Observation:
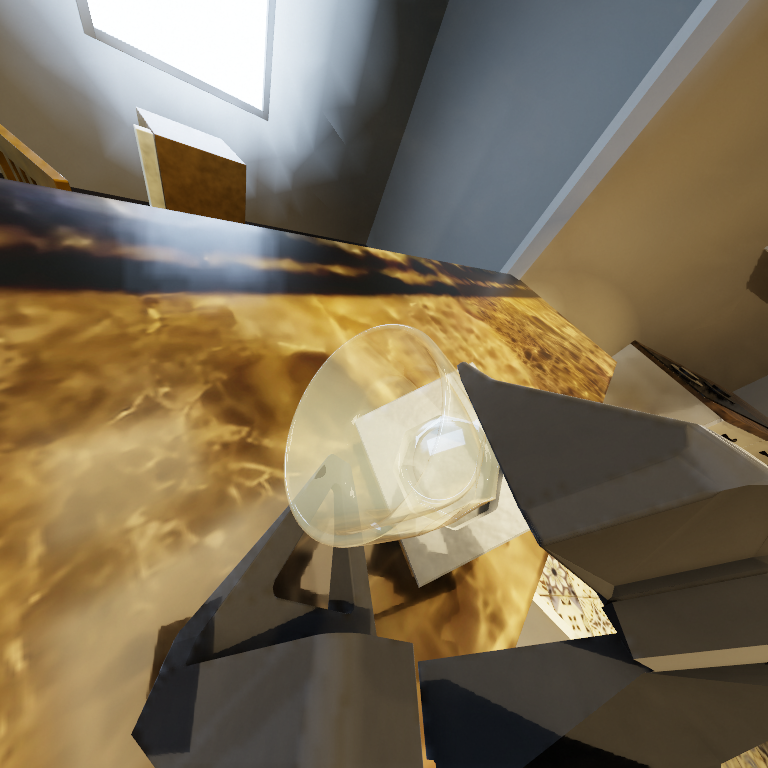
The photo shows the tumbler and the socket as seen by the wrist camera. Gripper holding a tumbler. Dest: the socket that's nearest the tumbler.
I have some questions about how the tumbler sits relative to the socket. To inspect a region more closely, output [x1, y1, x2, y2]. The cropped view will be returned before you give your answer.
[330, 310, 700, 680]
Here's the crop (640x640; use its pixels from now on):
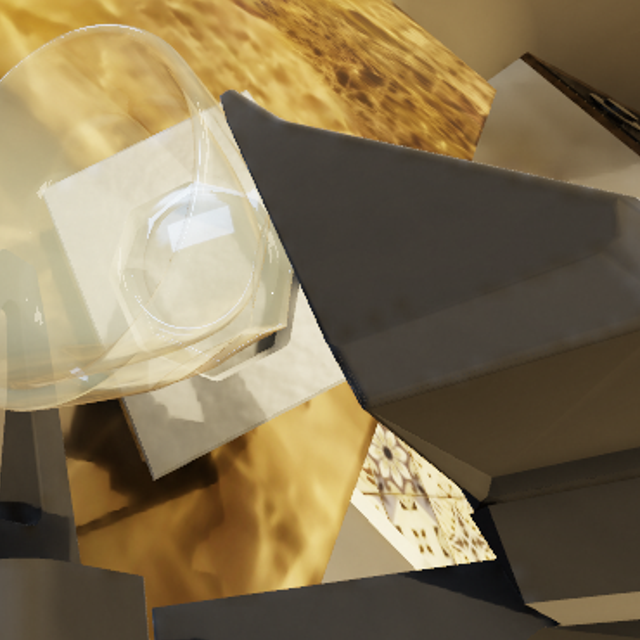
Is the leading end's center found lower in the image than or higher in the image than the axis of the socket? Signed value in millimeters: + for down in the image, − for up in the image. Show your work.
Leading end at [204, 260], socket at [201, 270]
Gap along the axis ≈ 20.7 mm
Pushed straight in, it lands at [202, 270]
Its miss has a component of 0.4 px down in the image
Scale that way ≈ 2.74 px/mm
Offset = 0.4 / 2.74 = 0.1 mm
Answer: +0.1
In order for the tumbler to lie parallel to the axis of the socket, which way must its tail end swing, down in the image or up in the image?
down
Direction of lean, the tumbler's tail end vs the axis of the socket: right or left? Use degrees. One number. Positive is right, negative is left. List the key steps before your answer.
Leading end at [204, 260]
50 mm back along its center line: [119, 221]
If it were straight, that would be at [210, 219]
The difference has a component of 91.6 px left
At about 4.06 px/mm, that's 91.6 / 4.06 = 22.6 mm
Its tail end leans asin(22.6 / 50) = 27° that way, so its leading end points right
Answer: -27
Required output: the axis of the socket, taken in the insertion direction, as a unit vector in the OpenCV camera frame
[0.20, 0.47, 0.86]
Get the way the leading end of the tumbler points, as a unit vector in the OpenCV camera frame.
[0.62, 0.41, 0.67]
